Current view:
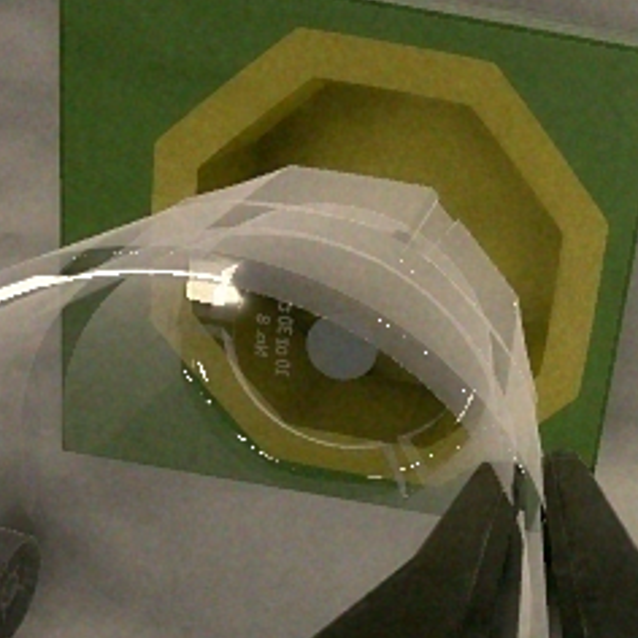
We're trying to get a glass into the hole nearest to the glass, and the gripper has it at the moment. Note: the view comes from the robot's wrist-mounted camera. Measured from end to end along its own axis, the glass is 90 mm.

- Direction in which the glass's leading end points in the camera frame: [-0.01, -0.38, 0.93]
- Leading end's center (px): (348, 335)
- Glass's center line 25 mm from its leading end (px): (319, 386)
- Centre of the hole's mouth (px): (373, 273)
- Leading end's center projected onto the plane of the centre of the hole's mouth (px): (356, 326)
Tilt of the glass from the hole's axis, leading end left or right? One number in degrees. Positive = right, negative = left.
-4
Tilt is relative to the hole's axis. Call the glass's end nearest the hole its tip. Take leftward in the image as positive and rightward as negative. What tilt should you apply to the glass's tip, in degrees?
-4°
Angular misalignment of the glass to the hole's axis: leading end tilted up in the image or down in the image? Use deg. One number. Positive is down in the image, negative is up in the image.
-1
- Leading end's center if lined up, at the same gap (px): (365, 281)
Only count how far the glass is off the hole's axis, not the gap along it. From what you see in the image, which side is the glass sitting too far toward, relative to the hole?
The left
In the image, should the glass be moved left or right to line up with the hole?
Right
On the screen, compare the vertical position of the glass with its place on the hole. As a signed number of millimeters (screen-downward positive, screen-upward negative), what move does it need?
-10.5 mm
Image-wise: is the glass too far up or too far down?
Too far down
